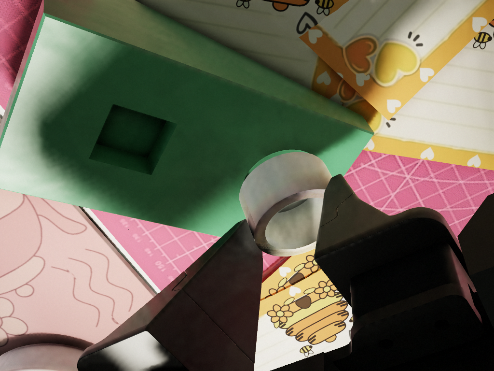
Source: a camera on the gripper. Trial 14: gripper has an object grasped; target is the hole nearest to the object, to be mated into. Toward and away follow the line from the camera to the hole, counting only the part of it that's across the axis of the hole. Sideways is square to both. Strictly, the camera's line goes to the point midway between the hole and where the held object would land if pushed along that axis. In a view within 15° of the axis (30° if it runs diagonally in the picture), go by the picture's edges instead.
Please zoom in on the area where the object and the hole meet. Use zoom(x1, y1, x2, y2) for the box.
zoom(90, 20, 340, 270)
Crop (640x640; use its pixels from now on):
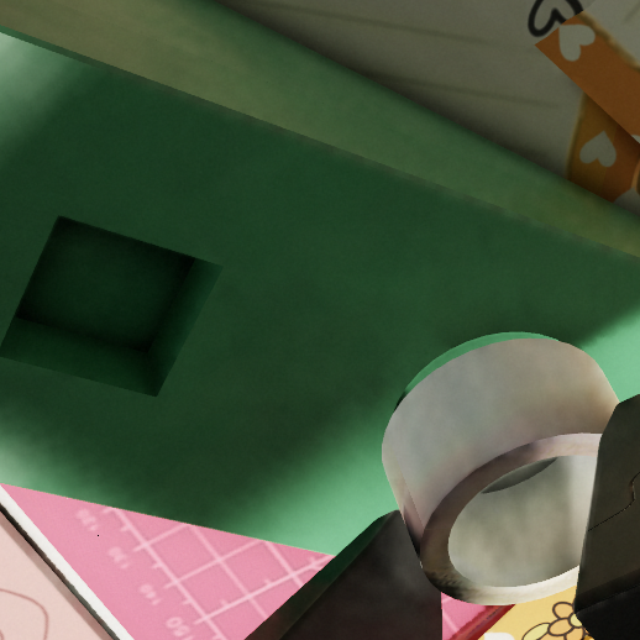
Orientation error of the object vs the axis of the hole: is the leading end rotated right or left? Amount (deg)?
0 deg
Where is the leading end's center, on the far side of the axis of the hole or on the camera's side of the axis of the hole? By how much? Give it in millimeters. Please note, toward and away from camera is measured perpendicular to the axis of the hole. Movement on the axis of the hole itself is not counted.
camera's side, 19 mm
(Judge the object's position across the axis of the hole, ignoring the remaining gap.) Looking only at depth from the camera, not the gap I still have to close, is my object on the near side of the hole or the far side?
It's on the near side.
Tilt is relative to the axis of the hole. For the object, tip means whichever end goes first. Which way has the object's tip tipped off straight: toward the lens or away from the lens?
Toward the lens, by 7°.
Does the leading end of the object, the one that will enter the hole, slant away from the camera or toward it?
toward
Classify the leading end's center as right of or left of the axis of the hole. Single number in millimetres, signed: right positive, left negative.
0
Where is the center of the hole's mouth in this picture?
[493, 419]
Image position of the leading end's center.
[496, 428]
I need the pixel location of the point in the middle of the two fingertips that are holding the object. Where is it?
[533, 468]
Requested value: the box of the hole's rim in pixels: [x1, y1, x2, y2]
[389, 332, 595, 499]
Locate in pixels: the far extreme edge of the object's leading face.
[526, 494]
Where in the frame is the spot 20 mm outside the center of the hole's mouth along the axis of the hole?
[530, 500]
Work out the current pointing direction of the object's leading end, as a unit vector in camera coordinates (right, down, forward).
[-0.28, -0.69, 0.66]
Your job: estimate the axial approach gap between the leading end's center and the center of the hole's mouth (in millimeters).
23 mm
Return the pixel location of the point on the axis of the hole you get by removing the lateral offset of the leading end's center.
[535, 511]
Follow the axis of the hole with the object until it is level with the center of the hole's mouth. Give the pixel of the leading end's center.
[454, 337]
